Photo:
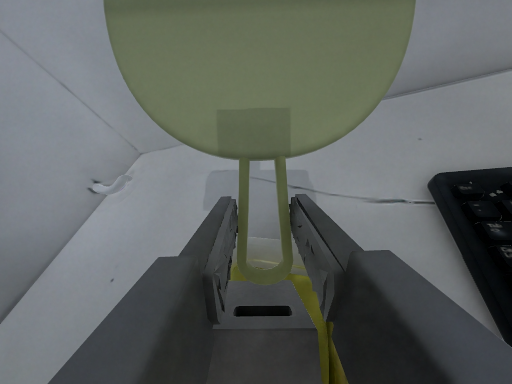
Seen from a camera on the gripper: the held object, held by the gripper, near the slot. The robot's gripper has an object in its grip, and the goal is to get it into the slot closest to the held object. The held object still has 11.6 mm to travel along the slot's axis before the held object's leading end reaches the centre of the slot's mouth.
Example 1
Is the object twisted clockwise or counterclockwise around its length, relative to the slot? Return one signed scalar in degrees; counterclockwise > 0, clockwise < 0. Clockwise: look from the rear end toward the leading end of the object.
0

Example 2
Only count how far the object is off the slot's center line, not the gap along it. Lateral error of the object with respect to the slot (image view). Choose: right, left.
Right

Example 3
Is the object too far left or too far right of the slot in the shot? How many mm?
Right, 1.5 mm

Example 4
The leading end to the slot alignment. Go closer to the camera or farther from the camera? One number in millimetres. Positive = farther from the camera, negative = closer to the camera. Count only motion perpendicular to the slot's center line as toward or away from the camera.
0.6

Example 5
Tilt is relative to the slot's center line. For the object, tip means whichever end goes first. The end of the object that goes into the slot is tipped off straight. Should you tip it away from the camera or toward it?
toward

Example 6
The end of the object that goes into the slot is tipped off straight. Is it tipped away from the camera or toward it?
away

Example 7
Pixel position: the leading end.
(265, 281)

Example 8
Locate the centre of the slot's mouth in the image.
(262, 310)

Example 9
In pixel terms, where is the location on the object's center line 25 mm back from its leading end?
(263, 224)

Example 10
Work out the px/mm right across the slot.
2.4

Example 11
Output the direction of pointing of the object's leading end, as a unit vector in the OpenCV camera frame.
[0.03, 1.00, 0.06]

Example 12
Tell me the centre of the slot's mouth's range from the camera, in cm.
8.3 cm

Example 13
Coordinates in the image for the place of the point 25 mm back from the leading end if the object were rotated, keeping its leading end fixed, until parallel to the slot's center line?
(263, 222)

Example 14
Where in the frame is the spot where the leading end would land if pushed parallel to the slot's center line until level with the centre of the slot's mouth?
(266, 311)

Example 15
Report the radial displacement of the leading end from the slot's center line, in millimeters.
1.7
